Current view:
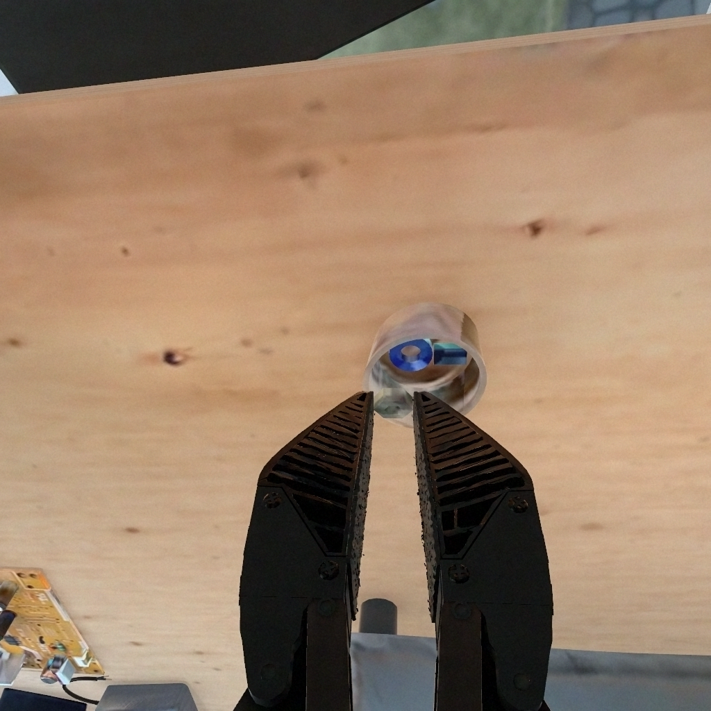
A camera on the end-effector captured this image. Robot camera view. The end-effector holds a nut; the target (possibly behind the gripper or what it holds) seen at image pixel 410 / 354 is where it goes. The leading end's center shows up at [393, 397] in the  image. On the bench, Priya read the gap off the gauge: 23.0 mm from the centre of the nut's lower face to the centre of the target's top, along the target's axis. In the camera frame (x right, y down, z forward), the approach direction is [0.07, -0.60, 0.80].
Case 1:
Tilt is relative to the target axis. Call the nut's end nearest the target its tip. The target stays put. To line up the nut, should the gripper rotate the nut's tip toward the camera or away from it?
Rotate the tip 18° away from the camera.
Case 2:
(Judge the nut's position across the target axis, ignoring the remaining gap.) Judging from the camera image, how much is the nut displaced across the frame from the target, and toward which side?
6.1 mm toward the left
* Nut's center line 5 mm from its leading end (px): [393, 409]
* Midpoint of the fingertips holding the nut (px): [393, 398]
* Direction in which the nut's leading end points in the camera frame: [0.04, -0.81, 0.58]
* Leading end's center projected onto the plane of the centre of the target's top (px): [394, 355]
